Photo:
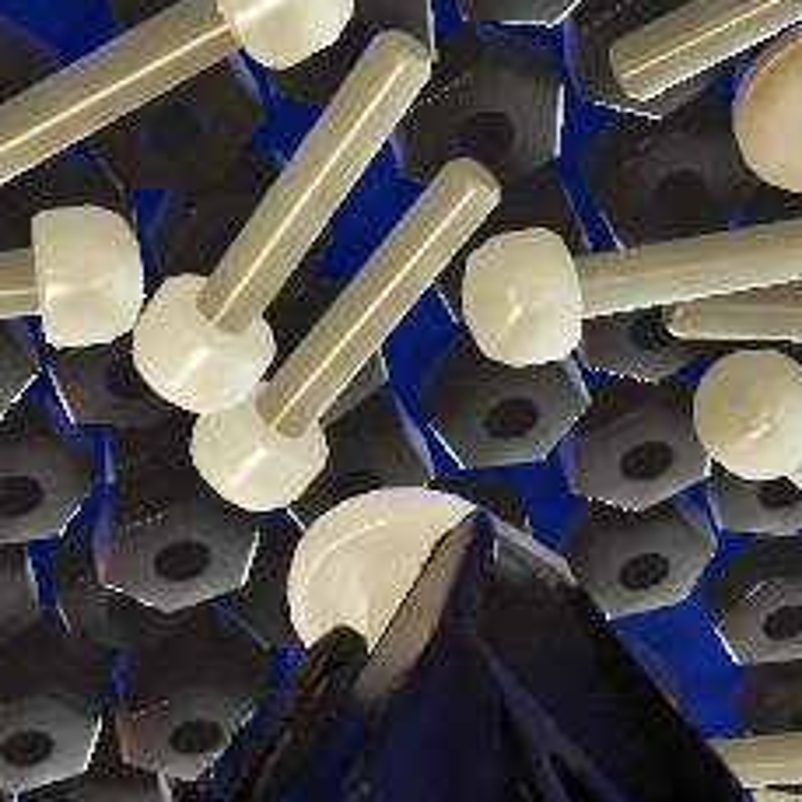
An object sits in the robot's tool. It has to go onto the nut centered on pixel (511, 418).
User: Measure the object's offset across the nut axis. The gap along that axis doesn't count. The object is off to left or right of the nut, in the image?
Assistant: Left
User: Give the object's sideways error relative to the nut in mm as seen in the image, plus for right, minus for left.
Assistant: -7.3 mm
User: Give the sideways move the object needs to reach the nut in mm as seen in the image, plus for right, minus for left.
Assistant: +7.3 mm
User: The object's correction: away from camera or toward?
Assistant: Toward the camera.
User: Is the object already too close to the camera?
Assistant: No
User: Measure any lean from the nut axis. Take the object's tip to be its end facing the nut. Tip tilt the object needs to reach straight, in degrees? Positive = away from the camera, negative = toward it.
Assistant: -12°
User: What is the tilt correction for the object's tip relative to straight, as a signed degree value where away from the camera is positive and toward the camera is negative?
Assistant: -12°
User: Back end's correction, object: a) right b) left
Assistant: a
